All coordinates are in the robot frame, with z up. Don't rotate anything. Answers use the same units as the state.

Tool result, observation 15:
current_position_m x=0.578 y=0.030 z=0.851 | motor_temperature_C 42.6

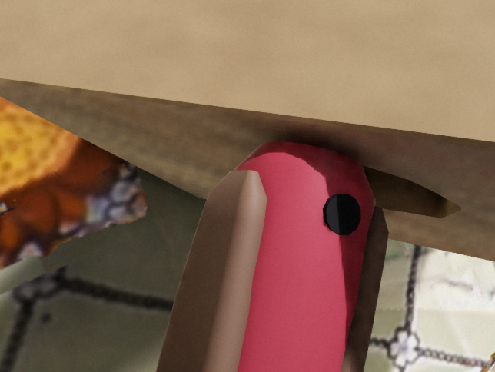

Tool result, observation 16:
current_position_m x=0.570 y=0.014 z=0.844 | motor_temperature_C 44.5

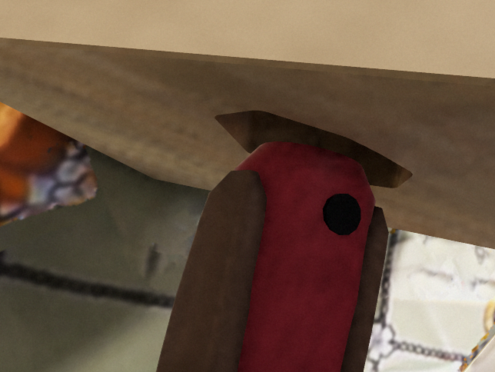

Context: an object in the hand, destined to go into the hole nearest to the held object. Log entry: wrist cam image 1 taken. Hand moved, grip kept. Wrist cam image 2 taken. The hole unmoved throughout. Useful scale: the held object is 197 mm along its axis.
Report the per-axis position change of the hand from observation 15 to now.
x=-0.008 y=-0.016 z=-0.007
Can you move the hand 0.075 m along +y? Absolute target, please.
x=0.570 y=0.089 z=0.844
